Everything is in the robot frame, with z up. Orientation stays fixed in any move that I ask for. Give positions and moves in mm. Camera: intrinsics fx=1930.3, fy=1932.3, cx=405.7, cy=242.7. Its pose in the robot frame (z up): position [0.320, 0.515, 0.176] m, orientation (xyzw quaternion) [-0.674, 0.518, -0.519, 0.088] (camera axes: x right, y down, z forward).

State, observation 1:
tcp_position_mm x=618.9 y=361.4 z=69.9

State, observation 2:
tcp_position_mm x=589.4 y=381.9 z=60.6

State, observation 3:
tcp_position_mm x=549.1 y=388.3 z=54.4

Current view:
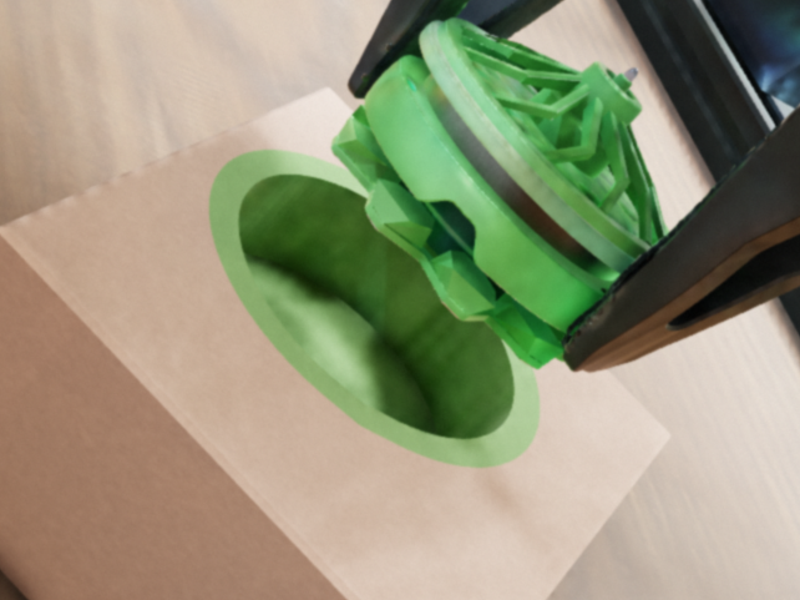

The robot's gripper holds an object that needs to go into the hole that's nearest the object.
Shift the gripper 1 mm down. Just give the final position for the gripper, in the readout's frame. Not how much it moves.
x=549.1 y=388.3 z=53.4
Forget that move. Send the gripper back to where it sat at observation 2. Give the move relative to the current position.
x=40.3 y=-6.4 z=6.2
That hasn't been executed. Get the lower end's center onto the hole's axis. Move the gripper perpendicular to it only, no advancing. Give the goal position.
x=546.8 y=391.5 z=54.4
